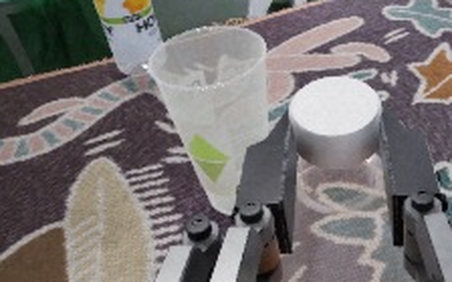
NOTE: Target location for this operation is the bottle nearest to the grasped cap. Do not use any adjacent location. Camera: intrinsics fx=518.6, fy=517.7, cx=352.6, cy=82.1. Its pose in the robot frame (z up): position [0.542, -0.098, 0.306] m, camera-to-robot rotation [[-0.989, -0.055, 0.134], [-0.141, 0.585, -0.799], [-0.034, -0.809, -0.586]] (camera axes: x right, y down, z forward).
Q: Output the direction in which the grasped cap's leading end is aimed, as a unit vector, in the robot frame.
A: [0.01, -0.08, -1.00]
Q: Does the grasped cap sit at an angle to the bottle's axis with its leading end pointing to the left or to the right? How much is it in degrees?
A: 0 deg
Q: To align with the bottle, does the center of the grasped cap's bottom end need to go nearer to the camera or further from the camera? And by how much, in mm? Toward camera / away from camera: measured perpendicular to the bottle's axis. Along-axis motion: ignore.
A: 0.3 mm further
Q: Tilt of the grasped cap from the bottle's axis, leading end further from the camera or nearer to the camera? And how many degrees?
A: 4 deg further
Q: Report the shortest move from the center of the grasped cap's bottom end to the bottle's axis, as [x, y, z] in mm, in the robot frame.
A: [0.5, -0.2, 0.0]
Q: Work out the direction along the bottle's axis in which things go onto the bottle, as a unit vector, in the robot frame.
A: [0.00, 0.00, -1.00]
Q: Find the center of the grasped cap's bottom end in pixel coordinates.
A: (337, 135)
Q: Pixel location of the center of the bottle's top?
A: (338, 172)
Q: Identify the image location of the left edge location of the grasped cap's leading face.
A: (293, 138)
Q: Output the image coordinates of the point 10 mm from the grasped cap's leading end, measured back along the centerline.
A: (335, 115)
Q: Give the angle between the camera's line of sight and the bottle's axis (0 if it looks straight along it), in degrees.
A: 44
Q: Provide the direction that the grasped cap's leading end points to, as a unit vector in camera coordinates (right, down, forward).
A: [0.04, 0.76, 0.65]
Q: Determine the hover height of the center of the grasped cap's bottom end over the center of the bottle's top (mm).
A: 19.5
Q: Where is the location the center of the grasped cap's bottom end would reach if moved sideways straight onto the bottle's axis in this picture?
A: (336, 134)
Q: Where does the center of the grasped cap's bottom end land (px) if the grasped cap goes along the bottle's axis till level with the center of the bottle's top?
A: (340, 172)
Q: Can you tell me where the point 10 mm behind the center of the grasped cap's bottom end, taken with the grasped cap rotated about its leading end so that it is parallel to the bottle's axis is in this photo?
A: (335, 114)
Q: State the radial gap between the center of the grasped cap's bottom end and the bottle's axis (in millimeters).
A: 0.5
